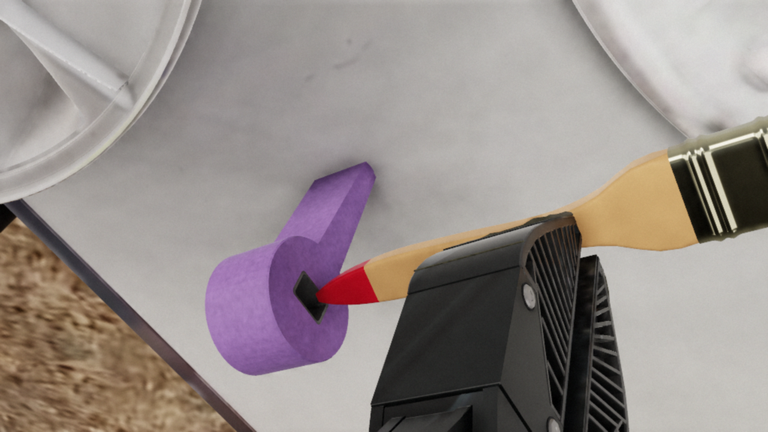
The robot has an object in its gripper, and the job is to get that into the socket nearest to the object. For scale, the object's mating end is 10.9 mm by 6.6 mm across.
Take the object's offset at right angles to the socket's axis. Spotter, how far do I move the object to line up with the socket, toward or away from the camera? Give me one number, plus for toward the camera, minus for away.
+4 mm

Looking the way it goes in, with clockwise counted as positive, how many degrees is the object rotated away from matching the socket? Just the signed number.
+17

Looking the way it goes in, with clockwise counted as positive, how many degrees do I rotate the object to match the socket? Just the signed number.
-17

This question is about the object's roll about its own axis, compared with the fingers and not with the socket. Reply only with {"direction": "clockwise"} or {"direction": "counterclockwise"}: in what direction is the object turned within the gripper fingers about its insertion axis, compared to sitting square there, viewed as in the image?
{"direction": "clockwise"}

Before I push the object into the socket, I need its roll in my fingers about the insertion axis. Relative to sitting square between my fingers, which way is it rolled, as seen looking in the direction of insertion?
Clockwise

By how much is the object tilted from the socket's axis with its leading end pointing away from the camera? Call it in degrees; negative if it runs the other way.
0

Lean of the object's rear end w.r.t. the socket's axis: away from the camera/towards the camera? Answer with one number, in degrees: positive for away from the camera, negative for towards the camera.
0
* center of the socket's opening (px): (311, 297)
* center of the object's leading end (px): (320, 295)
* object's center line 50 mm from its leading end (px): (470, 254)
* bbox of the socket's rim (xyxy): [294, 272, 327, 322]
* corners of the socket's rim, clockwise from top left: (304, 272), (327, 302), (318, 322), (294, 292)
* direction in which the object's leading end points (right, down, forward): [-0.83, 0.27, 0.49]
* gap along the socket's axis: 0 mm
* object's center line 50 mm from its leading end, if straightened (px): (470, 254)
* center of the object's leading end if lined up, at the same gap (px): (311, 297)
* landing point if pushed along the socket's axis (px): (319, 295)
